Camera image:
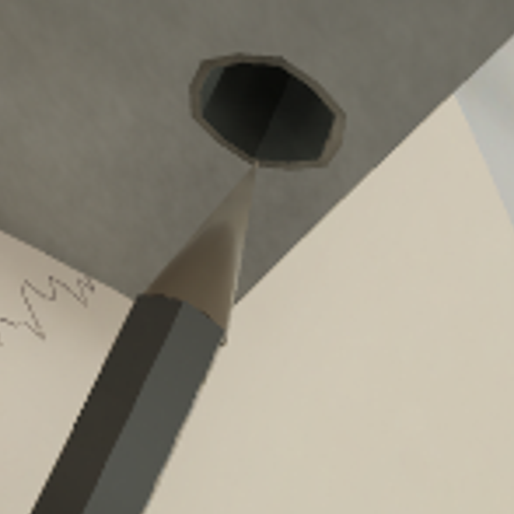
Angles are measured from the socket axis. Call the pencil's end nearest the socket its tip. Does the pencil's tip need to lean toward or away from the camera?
It needs to lean away from the camera.
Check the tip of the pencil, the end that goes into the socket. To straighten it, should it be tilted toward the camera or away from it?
Away from it
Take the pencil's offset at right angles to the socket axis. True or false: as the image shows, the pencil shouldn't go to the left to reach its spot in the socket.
False
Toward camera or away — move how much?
1.6 mm toward the camera.
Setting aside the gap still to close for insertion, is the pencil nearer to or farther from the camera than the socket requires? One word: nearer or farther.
farther
